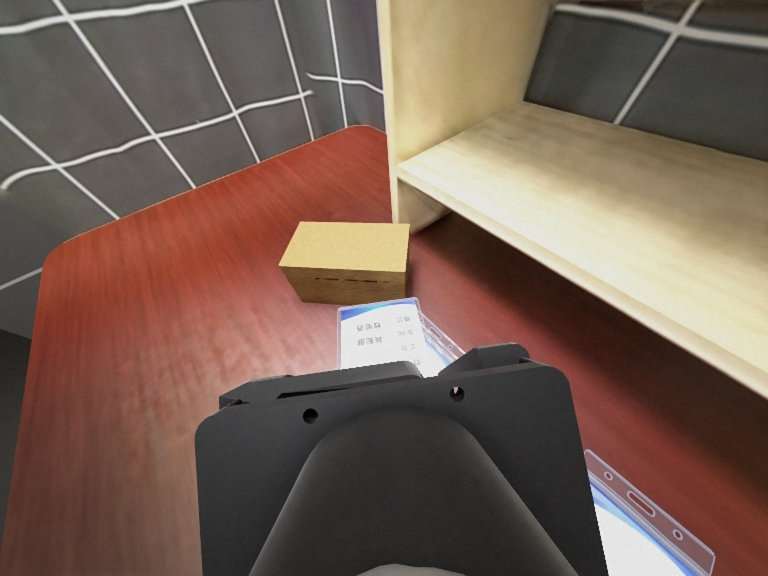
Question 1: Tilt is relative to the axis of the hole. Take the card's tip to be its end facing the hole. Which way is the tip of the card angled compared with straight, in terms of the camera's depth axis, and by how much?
Away from the camera, 8°

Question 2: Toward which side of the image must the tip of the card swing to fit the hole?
Right

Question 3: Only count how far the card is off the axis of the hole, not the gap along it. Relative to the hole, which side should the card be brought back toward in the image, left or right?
Left

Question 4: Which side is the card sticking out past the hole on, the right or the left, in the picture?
right

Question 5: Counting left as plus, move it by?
26.8 mm
